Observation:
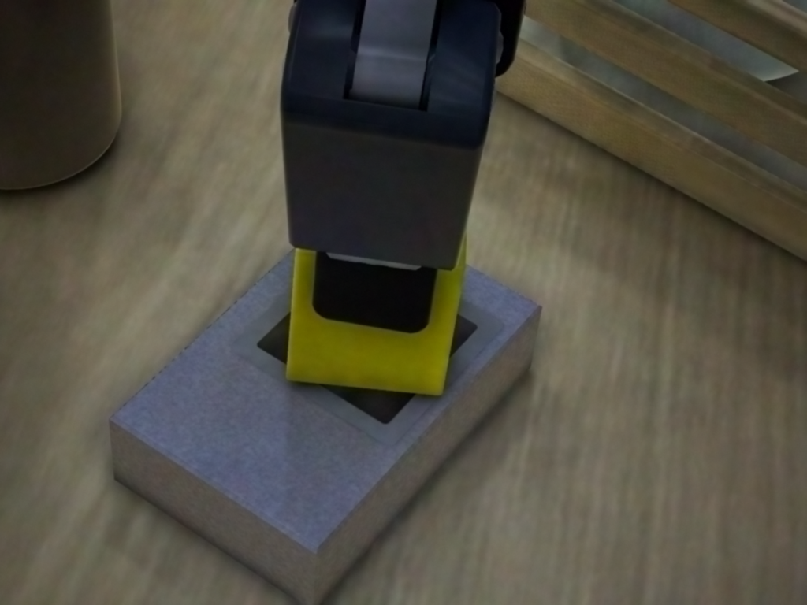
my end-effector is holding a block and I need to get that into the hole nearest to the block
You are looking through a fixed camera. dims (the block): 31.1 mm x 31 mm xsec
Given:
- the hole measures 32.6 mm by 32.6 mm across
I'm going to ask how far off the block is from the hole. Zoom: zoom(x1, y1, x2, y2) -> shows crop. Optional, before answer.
zoom(170, 70, 630, 530)
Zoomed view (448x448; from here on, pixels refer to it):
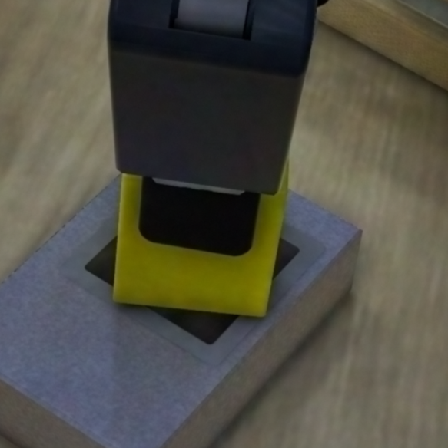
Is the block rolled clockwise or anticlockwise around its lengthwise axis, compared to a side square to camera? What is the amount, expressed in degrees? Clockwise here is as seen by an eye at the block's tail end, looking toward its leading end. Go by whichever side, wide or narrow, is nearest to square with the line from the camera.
2° anticlockwise
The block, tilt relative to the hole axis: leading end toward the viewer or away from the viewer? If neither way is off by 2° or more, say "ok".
ok
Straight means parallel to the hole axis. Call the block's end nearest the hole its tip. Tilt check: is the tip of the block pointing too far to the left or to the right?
left
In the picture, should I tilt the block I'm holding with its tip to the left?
No
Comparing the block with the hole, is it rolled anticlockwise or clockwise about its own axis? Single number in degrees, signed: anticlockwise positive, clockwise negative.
32
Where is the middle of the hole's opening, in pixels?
(193, 258)
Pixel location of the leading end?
(194, 251)
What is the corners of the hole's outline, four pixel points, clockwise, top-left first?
(82, 267), (176, 178), (301, 249), (210, 346)
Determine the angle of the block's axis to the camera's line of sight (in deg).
41
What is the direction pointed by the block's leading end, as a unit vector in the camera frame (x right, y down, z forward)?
[-0.10, 0.66, 0.75]
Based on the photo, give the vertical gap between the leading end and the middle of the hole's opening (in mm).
1.5
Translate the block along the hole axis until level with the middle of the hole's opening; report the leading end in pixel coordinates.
(193, 256)
